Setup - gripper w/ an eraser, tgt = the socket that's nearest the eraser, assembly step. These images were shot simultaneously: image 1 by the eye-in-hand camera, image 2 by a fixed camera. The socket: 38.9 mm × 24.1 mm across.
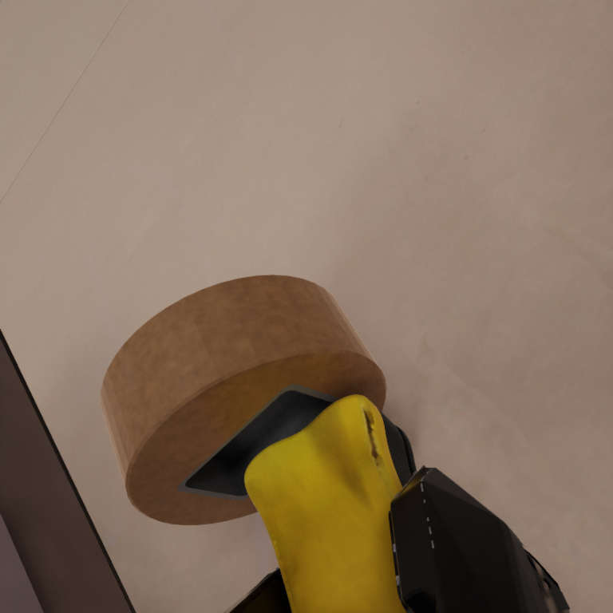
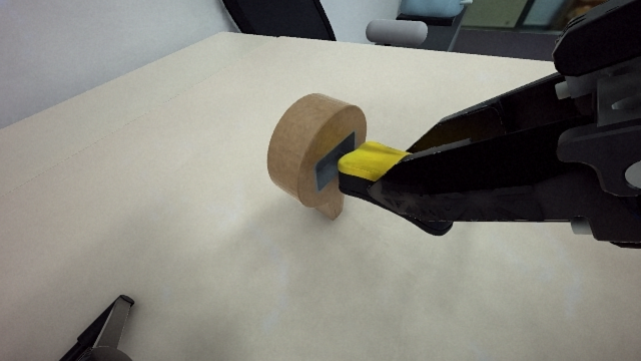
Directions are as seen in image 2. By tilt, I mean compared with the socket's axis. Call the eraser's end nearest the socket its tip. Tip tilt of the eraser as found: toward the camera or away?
As found, the tip is tilted 9° away from the camera.

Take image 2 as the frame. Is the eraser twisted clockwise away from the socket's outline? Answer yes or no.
Yes

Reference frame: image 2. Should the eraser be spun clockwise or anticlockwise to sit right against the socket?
anticlockwise

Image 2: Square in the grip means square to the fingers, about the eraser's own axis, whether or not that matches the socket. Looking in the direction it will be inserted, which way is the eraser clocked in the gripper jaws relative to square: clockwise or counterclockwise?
Clockwise

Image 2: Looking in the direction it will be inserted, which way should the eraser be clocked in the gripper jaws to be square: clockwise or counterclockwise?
Counterclockwise

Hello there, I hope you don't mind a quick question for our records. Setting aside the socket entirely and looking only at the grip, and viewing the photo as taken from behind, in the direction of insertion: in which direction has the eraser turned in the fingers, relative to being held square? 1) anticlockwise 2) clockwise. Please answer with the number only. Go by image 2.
2

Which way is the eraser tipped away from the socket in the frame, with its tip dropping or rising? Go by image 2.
dropping

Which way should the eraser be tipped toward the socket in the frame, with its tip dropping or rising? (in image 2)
rising

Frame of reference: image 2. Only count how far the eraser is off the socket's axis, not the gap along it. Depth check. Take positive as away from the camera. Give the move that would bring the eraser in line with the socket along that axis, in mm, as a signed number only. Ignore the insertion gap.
-12.6
